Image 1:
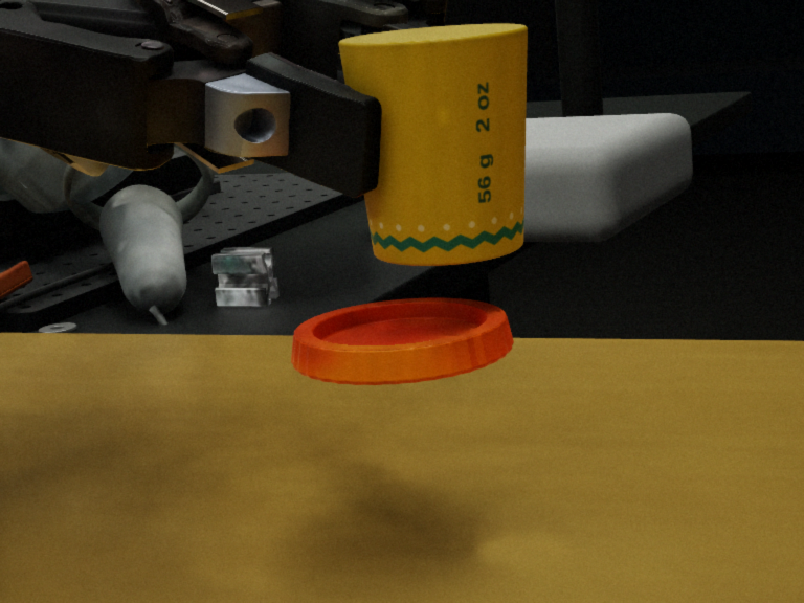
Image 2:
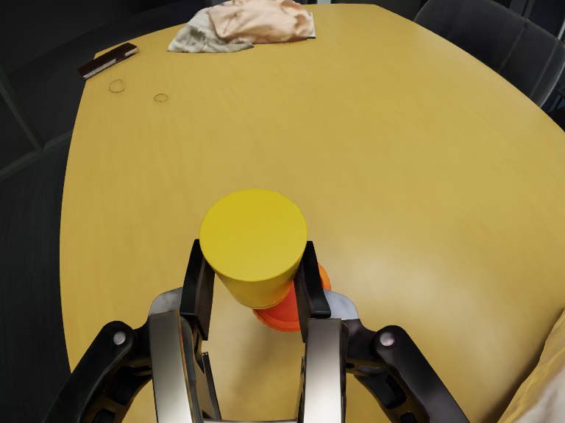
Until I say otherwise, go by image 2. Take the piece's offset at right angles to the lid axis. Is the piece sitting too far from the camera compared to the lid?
Yes
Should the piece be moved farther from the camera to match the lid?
No
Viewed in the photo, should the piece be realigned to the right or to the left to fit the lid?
Right
